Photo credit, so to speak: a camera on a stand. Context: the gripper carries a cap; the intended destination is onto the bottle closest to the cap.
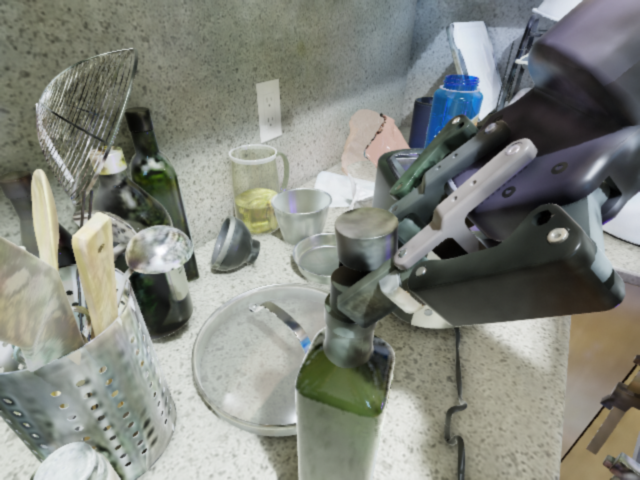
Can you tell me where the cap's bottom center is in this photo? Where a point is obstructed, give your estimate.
(367, 254)
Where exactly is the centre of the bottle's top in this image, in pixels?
(354, 278)
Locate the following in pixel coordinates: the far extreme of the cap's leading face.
(368, 238)
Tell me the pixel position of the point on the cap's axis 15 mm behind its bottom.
(366, 228)
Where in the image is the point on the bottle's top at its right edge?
(377, 280)
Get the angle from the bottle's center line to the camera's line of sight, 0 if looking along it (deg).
50.6°
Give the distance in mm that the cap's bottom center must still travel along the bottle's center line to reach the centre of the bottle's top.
15 mm
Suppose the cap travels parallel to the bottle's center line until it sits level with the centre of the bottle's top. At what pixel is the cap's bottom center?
(364, 277)
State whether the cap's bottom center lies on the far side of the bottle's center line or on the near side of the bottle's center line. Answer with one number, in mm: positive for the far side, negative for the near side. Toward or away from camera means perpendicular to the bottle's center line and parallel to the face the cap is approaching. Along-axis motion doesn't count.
2
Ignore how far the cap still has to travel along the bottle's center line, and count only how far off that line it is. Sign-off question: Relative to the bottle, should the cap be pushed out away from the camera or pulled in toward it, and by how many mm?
In toward the camera, 2 mm
